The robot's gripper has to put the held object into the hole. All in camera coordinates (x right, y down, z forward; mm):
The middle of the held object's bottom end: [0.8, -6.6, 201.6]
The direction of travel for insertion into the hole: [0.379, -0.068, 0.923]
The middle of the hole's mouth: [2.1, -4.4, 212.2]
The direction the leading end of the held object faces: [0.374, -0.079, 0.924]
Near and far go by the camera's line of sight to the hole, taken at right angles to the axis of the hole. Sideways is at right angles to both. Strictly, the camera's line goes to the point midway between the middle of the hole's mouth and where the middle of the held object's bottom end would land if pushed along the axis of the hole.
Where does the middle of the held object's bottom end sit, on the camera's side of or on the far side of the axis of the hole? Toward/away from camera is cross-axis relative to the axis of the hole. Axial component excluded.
Camera's side

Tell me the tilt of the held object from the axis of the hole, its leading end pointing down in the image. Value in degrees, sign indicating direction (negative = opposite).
-1

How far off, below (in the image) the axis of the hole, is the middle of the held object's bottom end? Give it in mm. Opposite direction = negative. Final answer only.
-2.6
